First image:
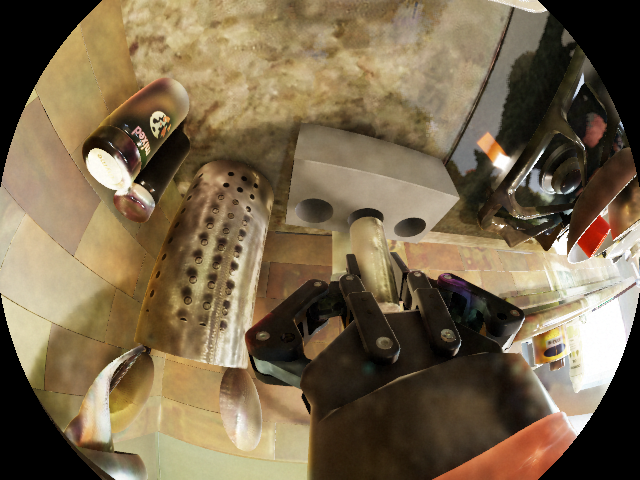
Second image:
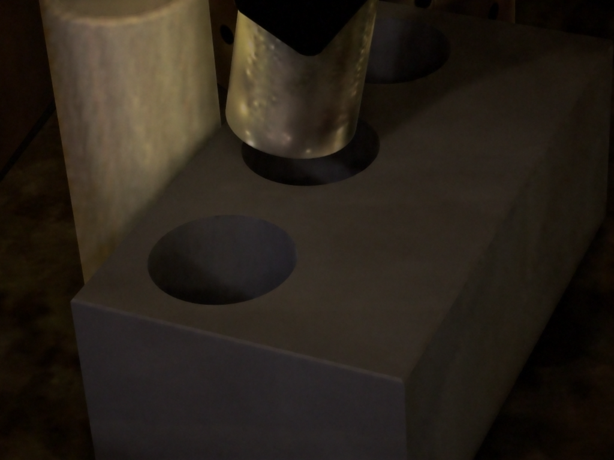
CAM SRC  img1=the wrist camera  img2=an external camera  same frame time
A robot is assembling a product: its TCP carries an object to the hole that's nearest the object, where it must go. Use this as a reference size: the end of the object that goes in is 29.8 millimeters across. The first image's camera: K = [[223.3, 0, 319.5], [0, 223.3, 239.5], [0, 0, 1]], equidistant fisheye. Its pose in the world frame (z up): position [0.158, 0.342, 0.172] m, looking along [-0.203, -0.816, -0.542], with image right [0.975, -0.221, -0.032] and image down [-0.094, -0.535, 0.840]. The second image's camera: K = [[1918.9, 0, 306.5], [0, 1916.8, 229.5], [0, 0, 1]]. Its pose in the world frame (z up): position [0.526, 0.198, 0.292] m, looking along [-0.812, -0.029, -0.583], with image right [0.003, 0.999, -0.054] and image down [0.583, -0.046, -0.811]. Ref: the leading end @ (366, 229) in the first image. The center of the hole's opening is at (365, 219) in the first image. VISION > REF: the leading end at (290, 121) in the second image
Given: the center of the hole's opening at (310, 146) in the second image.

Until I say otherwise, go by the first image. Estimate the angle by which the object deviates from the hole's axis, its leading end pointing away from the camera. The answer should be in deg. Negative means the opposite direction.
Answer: 10

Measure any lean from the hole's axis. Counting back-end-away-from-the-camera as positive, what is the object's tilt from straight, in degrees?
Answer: -10 degrees

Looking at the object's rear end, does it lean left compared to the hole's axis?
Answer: no

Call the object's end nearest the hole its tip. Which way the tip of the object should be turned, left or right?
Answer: It should be turned to the right.

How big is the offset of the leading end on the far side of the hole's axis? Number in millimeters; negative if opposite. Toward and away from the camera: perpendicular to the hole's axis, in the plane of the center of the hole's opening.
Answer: 4.1

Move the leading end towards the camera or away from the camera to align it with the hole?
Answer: towards

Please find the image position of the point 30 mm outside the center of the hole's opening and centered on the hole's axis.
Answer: (368, 249)

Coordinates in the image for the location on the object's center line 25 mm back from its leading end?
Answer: (370, 251)

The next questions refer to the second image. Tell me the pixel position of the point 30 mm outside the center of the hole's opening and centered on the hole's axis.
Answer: (303, 31)

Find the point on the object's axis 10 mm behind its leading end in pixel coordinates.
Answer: (296, 84)

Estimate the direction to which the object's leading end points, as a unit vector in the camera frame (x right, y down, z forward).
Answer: [-0.13, 0.78, 0.61]

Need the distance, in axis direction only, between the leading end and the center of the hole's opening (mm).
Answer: 7.0 mm

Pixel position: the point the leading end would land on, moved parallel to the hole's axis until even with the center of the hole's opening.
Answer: (292, 147)

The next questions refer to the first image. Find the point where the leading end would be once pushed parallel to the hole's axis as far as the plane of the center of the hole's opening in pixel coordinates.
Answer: (366, 222)
